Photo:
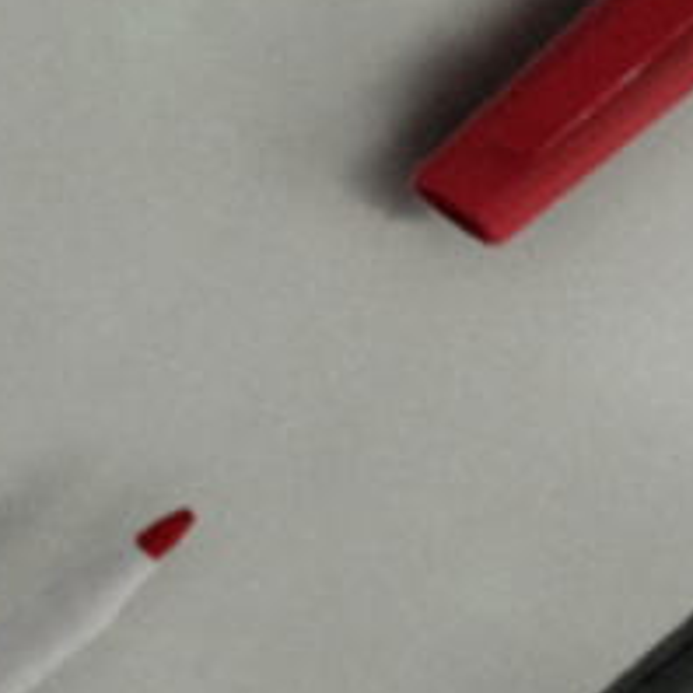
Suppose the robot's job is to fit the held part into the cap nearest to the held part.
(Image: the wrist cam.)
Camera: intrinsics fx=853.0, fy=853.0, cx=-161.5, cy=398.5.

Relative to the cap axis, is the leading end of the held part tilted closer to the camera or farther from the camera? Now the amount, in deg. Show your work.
Leading end at [192, 511]
20 mm back along its center line: [60, 617]
If it were straight, that would be at [65, 617]
The difference has a component of 4.2 px closer to the camera
At about 3.4 px/mm, that's 4.2 / 3.4 = 1.2 mm
Its tail end leans asin(1.2 / 20) = 3° that way, so its leading end points farther from the camera
So: 3° farther

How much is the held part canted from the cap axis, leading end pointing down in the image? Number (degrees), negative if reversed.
1
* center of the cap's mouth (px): [452, 212]
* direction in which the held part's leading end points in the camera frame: [0.64, -0.68, -0.37]
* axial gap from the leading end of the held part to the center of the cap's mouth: 38.5 mm
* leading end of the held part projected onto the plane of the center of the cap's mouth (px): [512, 245]
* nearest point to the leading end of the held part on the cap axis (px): [164, 464]
